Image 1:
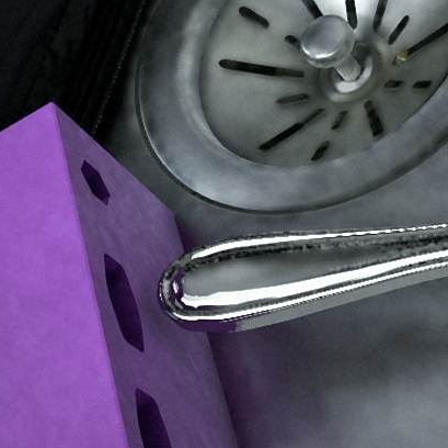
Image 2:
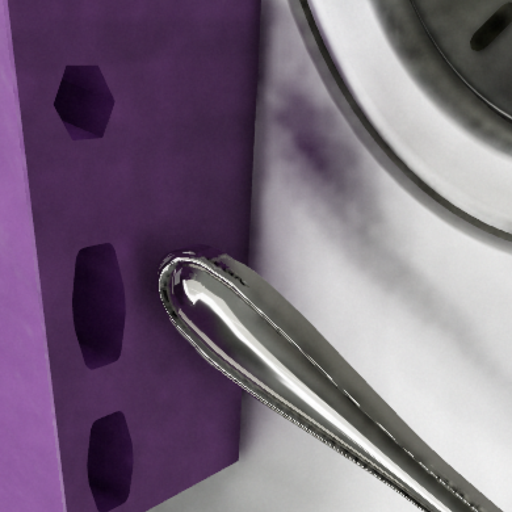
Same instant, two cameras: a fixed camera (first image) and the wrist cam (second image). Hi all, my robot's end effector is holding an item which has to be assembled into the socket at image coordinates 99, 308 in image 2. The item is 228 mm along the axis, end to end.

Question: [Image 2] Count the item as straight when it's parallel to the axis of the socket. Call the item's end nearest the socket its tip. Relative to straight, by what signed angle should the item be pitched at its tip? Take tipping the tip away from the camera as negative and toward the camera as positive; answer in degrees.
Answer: -13.3°
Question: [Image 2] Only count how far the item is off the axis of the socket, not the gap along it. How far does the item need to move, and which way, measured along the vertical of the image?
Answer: 12.4 mm toward the bottom
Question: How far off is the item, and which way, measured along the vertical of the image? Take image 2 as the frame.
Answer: 12.4 mm toward the top
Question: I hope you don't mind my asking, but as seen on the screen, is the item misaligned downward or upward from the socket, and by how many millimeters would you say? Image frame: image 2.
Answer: Upward, 12.4 mm
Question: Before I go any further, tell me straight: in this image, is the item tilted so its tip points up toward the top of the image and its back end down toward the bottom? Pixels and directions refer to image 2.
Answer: Yes
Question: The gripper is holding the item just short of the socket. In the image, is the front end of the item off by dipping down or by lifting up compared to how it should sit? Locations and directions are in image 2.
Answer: up
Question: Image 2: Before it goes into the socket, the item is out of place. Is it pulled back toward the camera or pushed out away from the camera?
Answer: Pushed out
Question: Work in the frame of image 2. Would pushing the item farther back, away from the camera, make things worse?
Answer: Yes
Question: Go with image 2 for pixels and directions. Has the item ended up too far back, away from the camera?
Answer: Yes
